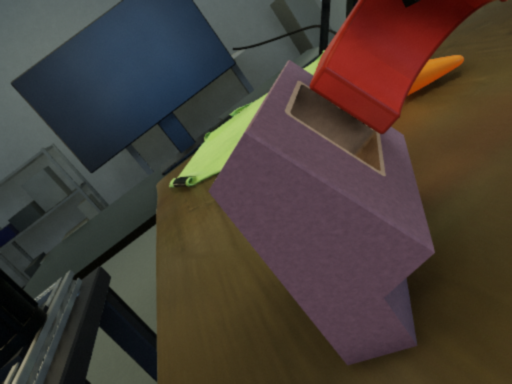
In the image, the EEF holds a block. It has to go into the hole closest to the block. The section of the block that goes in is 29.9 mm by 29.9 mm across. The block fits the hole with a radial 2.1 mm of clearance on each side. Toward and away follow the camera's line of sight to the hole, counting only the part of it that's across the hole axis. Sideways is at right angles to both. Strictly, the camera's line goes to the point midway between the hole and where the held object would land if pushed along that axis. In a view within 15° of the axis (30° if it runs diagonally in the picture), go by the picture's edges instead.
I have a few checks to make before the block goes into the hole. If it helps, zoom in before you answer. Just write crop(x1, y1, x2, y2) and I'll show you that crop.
crop(240, 0, 490, 250)
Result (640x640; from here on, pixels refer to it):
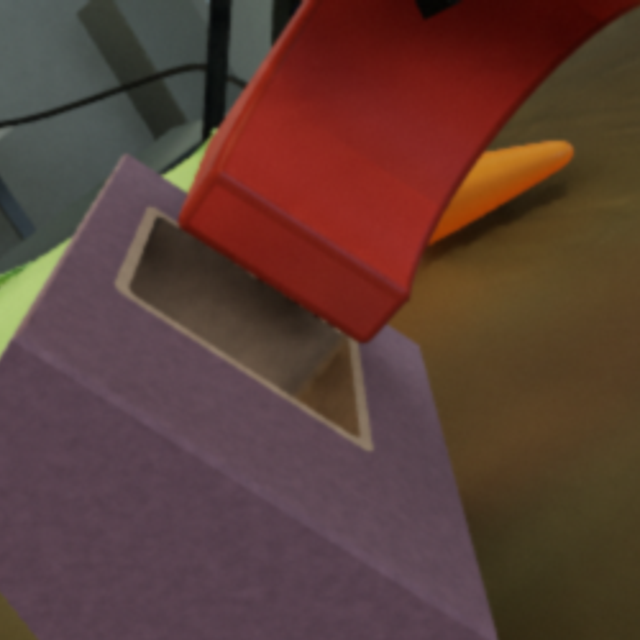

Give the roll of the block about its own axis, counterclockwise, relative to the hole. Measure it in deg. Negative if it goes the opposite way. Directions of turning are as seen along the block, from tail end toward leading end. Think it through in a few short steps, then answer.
Across its leading end, its midline runs from [189, 183] to [368, 299]
Matched to the hole, that would run from [190, 183] to [368, 299]
So it's rolled about 1° counterclockwise
Answer: 1

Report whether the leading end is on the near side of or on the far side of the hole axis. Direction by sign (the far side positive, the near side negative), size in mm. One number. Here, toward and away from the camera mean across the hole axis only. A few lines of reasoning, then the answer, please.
Leading end at [280, 242], hole at [250, 317]
Gap along the axis ≈ 7.9 mm
Pushed straight in, it lands at [246, 287]
Its miss has a component of 21.9 px to the far side
Scale that way ≈ 2.15 px/mm
Offset = 21.9 / 2.15 = 10.2 mm
Answer: 10.2

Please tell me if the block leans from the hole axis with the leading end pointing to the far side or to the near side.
Far side

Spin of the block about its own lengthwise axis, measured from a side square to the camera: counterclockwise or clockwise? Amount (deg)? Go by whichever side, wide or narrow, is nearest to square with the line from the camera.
Counterclockwise, 11 deg

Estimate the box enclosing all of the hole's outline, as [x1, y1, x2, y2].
[127, 213, 361, 441]

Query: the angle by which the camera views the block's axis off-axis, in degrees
68 deg

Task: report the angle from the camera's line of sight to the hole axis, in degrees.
73 deg

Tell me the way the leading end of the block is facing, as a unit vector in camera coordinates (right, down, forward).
[-0.45, 0.62, 0.64]

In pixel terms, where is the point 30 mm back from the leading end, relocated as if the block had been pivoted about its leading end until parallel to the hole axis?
[426, 44]
